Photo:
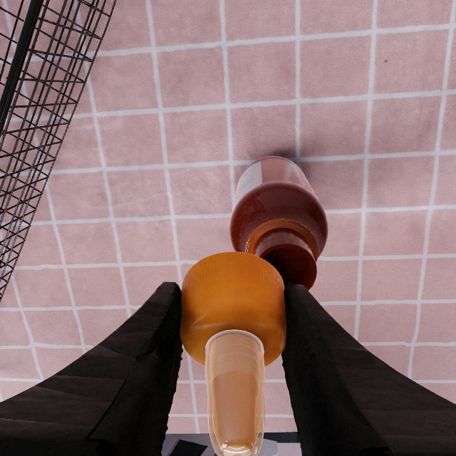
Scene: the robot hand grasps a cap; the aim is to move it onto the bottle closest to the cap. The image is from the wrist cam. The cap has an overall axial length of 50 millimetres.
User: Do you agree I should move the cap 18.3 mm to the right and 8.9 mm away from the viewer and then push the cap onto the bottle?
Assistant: No. Swing the cap's back end 2.2 degrees to the left and 14.3 degrees toward the viewer, pivoting on its leading end. Then make that move, and guide it straight on.
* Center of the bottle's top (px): (285, 272)
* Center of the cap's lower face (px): (232, 291)
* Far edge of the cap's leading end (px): (235, 326)
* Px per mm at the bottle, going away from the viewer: 2.3
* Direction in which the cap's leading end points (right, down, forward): [0.01, -0.56, 0.83]

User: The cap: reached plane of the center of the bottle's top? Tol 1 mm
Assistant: No
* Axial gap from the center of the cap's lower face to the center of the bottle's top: 29.6 mm
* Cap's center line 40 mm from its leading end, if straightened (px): (222, 382)
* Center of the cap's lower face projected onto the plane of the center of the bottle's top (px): (237, 253)
